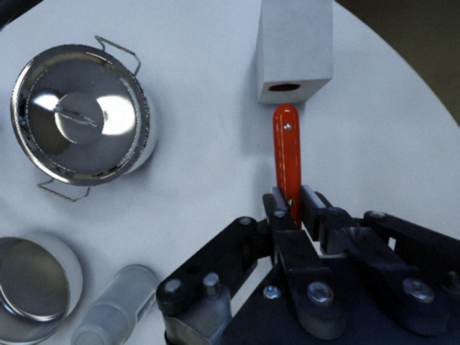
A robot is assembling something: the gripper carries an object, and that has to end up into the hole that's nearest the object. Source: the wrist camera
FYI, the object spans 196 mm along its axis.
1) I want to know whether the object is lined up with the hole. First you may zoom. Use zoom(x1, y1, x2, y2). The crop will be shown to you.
zoom(210, 50, 350, 190)
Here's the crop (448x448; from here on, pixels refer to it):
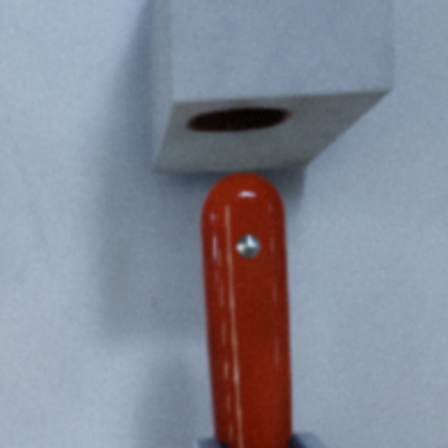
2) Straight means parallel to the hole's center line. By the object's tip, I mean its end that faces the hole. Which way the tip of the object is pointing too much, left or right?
It points too much to the left.
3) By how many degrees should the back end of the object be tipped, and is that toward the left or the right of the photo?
2°, toward the left.
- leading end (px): (239, 173)
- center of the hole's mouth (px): (238, 120)
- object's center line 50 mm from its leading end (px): (250, 407)
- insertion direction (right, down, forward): [-0.04, -1.00, -0.06]
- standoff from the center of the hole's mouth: 12.0 mm
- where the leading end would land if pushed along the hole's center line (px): (237, 116)
